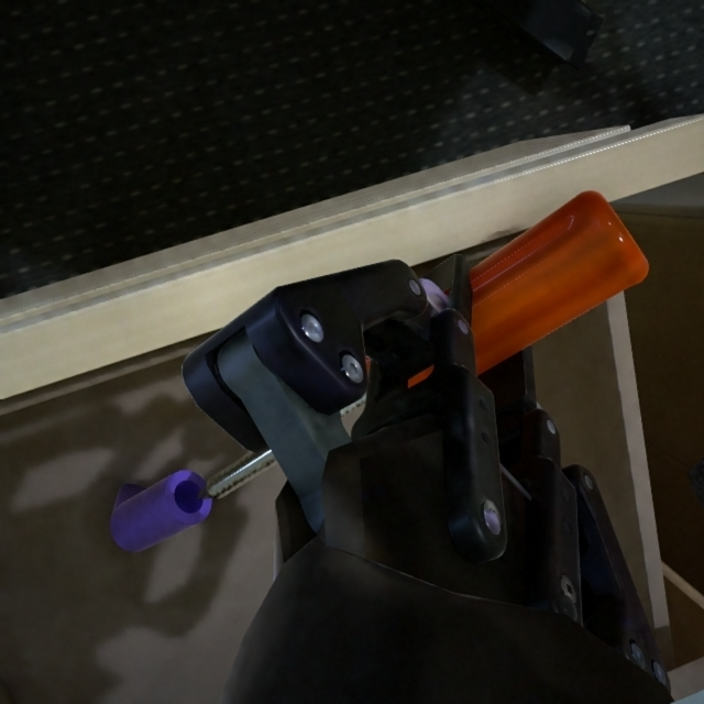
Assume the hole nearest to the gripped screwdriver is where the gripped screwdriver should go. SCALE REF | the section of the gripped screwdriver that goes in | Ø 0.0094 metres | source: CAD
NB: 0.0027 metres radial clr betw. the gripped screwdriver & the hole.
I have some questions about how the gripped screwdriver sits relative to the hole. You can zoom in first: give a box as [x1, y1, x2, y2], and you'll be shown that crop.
[120, 440, 250, 570]
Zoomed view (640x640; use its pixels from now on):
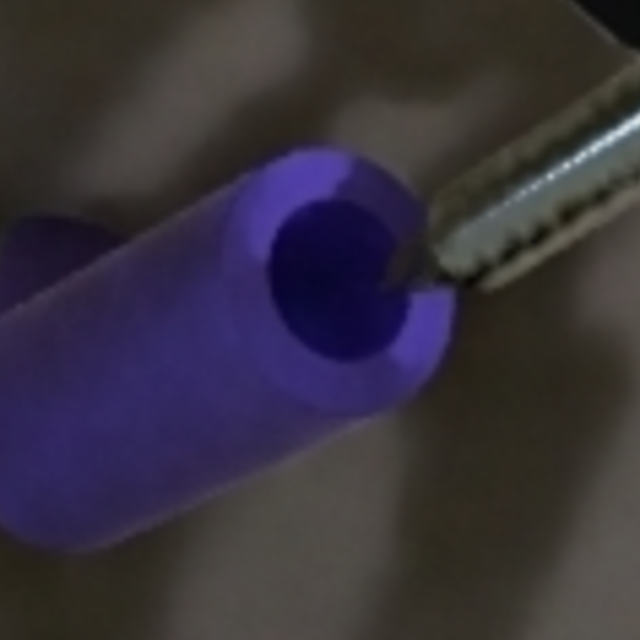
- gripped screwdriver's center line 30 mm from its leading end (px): [620, 143]
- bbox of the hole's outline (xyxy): [267, 198, 411, 361]
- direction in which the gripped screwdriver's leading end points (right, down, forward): [-0.74, 0.51, 0.44]
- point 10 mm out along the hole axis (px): [408, 243]
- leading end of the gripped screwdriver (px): [385, 292]
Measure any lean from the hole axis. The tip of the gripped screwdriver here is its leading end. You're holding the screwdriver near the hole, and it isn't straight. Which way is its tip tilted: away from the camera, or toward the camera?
toward
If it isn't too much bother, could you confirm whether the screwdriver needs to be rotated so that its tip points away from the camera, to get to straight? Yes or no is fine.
Yes
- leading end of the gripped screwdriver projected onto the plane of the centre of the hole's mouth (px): [316, 328]
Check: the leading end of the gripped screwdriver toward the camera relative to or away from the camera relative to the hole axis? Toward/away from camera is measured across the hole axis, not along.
toward
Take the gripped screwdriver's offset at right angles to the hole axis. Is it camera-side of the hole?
Yes.
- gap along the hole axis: 10.2 mm
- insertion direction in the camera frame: [-0.72, 0.43, 0.54]
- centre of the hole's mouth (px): [340, 279]
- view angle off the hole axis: 38.5°
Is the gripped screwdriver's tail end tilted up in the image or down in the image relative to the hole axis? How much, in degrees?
up, 3.6°
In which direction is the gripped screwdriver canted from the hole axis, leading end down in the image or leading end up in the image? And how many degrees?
down, 3.6°
